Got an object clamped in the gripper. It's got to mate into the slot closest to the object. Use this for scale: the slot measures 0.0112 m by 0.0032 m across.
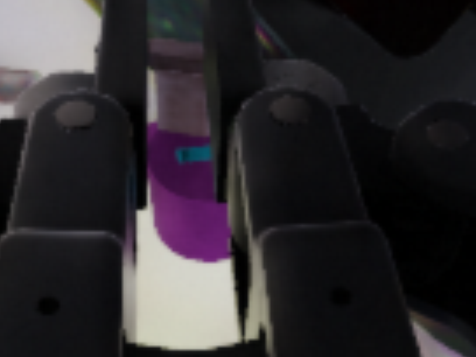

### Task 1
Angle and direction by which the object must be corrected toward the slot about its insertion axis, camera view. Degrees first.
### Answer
24° counterclockwise

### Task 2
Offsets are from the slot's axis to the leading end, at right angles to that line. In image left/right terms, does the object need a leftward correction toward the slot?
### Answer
No

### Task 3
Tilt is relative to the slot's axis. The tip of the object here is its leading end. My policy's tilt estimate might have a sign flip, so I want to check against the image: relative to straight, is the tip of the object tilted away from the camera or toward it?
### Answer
The tip is tilted toward the camera.

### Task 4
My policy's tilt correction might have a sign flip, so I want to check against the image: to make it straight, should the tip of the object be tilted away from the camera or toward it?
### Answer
The tip should be tilted away from the camera.

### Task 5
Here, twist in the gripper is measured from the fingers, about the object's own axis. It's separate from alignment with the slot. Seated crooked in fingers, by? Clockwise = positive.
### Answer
+19°

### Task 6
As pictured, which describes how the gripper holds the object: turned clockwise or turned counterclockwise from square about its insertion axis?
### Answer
It's held turned clockwise from square.

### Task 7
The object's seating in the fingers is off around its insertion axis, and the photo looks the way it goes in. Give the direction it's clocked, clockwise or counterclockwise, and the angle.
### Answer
clockwise, 19°
